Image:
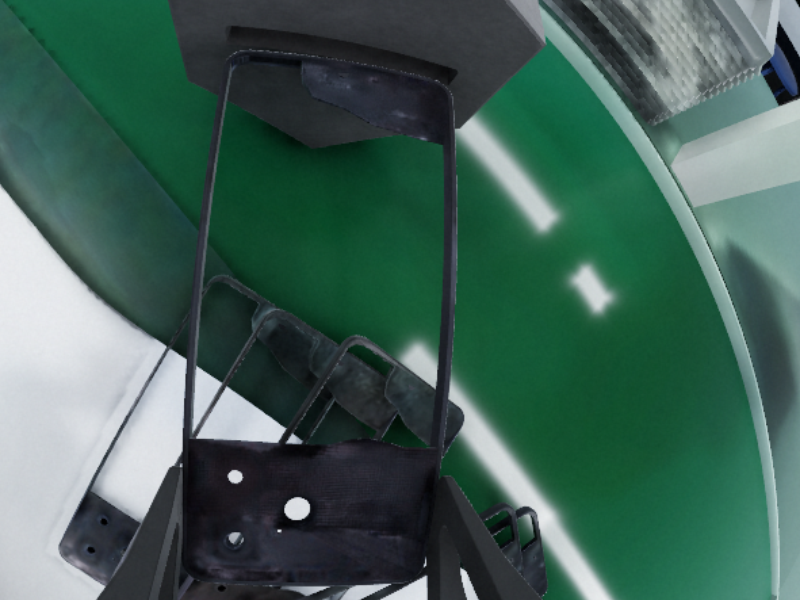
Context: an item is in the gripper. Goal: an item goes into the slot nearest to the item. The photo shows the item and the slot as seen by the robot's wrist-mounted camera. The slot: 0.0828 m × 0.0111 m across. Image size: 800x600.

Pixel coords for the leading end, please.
(342, 64)

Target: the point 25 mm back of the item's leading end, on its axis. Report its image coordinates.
(339, 123)

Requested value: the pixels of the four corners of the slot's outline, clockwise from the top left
(224, 25), (460, 71), (448, 85), (226, 44)

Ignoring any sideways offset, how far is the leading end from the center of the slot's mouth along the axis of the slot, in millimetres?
7.8 mm

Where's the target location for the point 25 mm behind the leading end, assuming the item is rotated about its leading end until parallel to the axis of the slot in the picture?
(335, 123)

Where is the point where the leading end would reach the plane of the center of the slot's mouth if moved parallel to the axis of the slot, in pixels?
(344, 48)

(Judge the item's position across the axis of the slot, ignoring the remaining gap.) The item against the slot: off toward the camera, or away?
toward the camera

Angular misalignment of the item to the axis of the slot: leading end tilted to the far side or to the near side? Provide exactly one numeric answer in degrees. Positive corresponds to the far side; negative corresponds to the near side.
1

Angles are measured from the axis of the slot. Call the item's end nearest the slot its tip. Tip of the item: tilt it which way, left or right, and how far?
3° to the right

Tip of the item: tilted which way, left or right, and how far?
3° to the left

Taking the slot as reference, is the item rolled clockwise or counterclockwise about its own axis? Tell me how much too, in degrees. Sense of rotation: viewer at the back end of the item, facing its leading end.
1° clockwise
